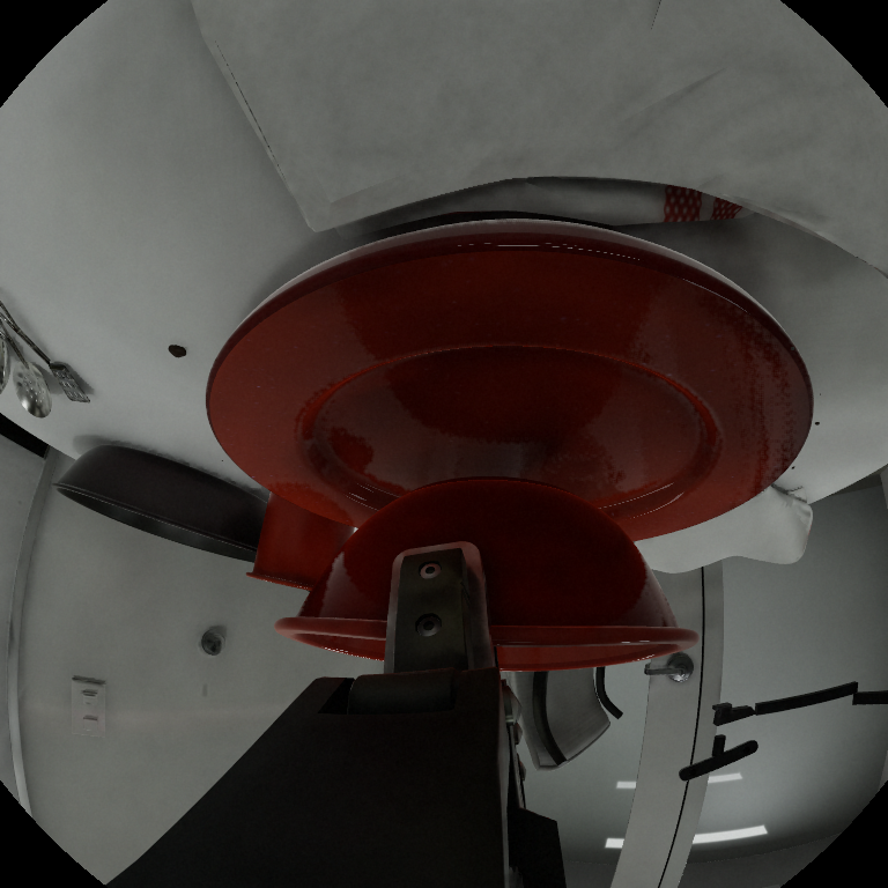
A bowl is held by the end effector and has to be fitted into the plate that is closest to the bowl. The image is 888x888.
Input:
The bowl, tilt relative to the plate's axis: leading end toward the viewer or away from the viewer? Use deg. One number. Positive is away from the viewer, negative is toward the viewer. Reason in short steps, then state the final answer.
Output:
If it were straight, the bowl would be seen about 77° from end-on
It's seen about 66° from end-on
Its rear end leans 77 - 66 = 11° toward the viewer, so its leading end points away from the viewer
Answer: 11
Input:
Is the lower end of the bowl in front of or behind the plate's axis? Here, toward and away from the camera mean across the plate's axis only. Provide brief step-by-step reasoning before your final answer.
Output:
Leading end at (492, 529), plate at (518, 492)
Gap along the axis ≈ 14.5 mm
Pushed straight in, it lands at (494, 500)
Its miss has a component of 8.0 px away from the viewer
Scale that way ≈ 0.67 px/mm
Offset = 8.0 / 0.67 = 11.9 mm
Answer: Behind
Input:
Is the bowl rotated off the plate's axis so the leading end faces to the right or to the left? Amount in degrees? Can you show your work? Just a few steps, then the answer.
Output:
Leading end at (492, 529)
30 mm back along its center line: (490, 592)
If it were straight, that would be at (488, 594)
The difference has a component of 2.0 px to the right
At about 2.29 px/mm, that's 2.0 / 2.29 = 0.9 mm
Its rear end leans asin(0.9 / 30) = 2° that way, so its leading end points to the left
Answer: Left, 2°
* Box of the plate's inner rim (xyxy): [239, 275, 801, 543]
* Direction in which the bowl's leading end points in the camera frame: [0.09, -0.80, 0.59]
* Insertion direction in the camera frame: [0.10, -0.90, 0.42]
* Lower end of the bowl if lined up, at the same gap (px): (517, 524)
